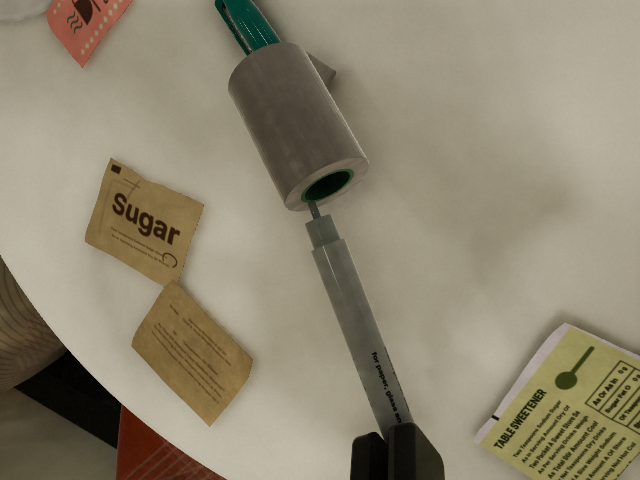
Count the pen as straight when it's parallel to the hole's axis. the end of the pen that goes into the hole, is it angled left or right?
right
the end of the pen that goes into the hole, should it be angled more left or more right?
left
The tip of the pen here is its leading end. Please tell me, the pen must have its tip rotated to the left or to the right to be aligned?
To the left.
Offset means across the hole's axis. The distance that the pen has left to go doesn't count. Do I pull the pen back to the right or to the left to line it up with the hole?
right
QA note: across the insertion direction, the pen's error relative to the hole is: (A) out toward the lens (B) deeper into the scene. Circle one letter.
A
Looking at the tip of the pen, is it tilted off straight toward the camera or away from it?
Toward
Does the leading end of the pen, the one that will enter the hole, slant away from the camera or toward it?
toward
